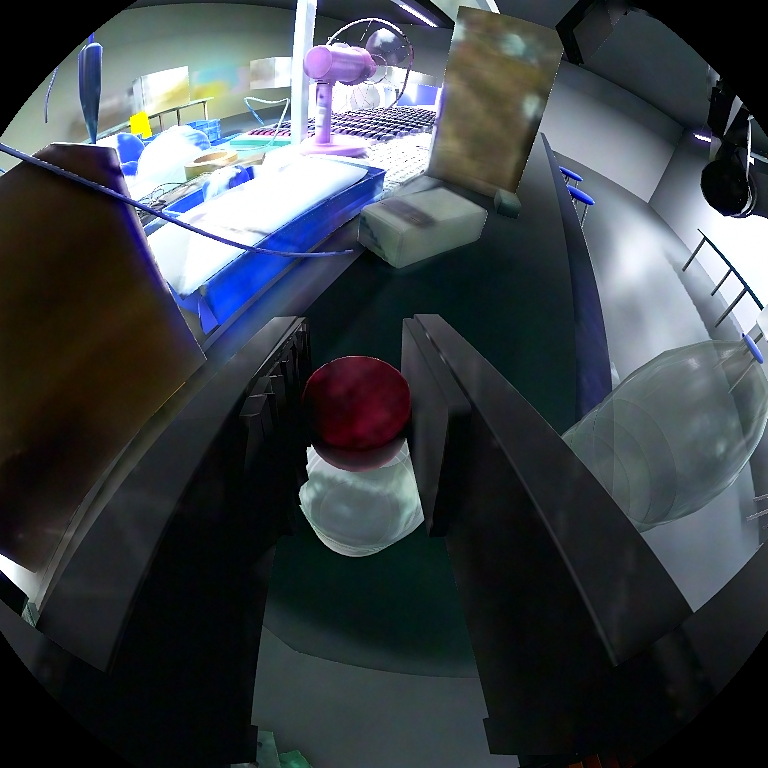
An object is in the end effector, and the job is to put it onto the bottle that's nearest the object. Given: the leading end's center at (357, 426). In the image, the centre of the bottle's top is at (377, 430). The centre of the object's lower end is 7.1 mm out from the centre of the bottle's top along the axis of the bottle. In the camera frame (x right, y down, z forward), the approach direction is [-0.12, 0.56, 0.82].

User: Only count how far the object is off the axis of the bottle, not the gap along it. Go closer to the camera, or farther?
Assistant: Farther.
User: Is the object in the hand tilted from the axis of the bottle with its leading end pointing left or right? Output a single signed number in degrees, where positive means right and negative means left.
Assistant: +4
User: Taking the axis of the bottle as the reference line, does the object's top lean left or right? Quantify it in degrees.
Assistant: left, 4 degrees
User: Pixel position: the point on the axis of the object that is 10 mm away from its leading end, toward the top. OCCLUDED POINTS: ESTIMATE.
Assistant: (356, 406)
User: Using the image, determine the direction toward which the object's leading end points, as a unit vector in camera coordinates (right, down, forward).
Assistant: [-0.05, 0.57, 0.82]
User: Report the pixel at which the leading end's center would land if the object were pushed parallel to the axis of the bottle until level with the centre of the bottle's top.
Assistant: (356, 437)
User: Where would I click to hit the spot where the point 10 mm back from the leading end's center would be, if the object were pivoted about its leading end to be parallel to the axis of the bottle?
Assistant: (359, 407)
